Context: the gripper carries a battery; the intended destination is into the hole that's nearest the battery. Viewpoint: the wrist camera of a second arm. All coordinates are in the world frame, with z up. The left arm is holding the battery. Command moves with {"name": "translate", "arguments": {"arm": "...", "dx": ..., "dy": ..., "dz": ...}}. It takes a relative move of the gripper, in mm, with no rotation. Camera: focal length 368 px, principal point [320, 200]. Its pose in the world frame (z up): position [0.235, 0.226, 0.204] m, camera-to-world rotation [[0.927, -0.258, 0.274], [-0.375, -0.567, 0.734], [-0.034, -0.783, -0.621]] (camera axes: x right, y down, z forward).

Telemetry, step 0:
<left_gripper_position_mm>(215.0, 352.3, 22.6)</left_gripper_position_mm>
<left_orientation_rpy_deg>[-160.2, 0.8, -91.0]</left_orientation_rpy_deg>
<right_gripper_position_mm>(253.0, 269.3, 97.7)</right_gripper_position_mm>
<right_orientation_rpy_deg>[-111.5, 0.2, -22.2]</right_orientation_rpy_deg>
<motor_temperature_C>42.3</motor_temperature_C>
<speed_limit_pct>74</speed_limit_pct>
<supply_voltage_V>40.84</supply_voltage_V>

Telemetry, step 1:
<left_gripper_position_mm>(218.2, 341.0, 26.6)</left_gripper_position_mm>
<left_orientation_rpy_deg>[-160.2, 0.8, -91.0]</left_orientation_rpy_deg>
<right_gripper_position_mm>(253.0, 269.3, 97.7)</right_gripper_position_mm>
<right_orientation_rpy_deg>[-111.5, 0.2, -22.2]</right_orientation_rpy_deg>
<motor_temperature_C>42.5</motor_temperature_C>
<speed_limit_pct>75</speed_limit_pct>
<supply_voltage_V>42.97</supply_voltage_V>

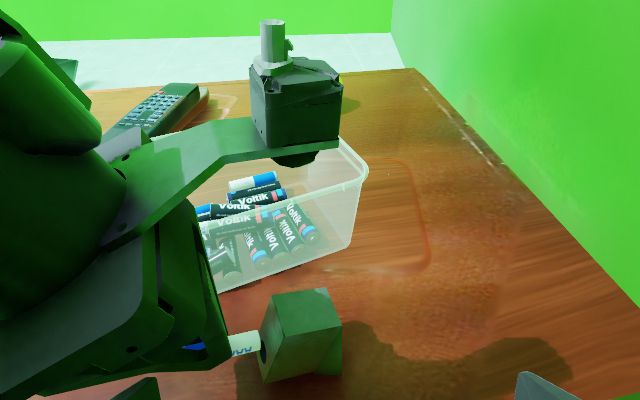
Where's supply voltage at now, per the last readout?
42.97 V

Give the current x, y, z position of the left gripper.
(218.2, 341.0, 26.6)
